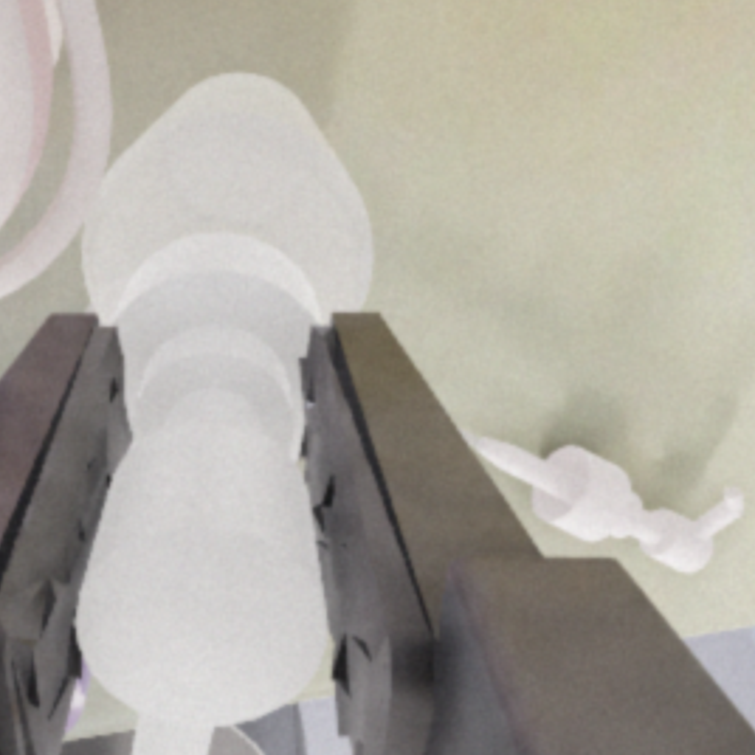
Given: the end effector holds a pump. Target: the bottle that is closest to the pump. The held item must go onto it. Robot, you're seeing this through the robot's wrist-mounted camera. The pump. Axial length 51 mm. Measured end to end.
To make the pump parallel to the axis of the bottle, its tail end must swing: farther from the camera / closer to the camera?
closer
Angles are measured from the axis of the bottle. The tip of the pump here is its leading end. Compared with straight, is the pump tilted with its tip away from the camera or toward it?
It's tilted with its tip toward the camera.
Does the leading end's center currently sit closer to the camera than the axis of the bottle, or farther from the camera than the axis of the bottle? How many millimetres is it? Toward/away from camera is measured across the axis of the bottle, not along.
0 mm
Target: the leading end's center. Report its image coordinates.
[219, 329]
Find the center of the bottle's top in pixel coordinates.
[223, 286]
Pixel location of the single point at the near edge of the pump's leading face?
[230, 231]
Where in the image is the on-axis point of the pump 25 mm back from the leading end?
[210, 437]
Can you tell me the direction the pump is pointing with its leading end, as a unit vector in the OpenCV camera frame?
[0.05, -0.38, 0.92]
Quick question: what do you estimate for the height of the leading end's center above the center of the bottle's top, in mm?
15
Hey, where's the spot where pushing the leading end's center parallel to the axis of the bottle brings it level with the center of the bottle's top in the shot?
[223, 289]
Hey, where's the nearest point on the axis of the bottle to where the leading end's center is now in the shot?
[218, 326]
